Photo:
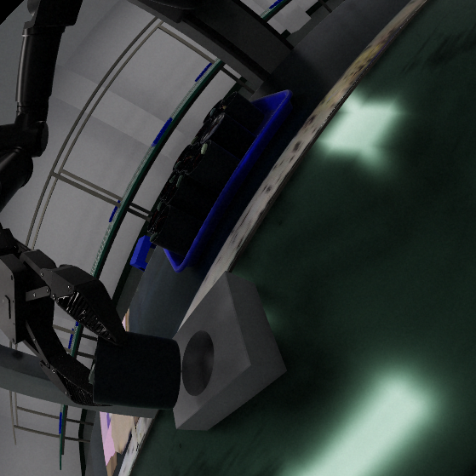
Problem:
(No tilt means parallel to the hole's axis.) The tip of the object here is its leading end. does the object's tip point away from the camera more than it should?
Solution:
no

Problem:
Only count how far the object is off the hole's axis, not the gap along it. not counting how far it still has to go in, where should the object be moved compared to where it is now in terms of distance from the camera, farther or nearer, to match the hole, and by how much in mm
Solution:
farther, 5.8 mm

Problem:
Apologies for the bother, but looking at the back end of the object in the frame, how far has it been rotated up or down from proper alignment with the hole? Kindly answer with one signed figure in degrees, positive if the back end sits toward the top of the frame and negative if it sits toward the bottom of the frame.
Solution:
-4.4°

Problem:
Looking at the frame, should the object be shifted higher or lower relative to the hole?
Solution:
Higher
